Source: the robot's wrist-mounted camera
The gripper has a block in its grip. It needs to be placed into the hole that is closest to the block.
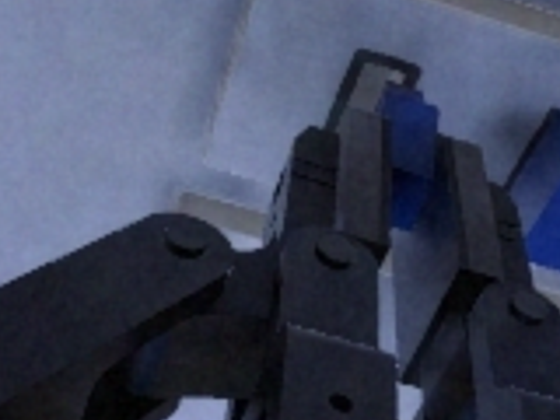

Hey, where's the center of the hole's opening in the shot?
(368, 108)
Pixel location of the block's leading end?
(386, 132)
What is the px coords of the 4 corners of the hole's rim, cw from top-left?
(365, 61), (407, 73), (370, 152), (331, 141)
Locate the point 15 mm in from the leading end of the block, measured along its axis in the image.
(391, 168)
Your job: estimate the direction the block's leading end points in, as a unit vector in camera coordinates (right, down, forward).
[-0.02, -0.46, 0.89]
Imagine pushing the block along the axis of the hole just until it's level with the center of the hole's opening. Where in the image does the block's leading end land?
(387, 115)
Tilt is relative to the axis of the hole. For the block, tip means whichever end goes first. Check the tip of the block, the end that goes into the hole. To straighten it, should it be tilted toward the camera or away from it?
Toward the camera
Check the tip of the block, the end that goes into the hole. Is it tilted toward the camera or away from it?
Away from it
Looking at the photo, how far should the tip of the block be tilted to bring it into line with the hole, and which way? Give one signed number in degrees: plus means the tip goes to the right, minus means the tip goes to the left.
5°
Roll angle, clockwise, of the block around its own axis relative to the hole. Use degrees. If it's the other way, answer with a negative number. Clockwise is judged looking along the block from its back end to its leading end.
0
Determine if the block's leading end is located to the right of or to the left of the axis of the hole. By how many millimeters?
3.6 mm right
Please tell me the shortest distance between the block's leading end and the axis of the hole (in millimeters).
3.7
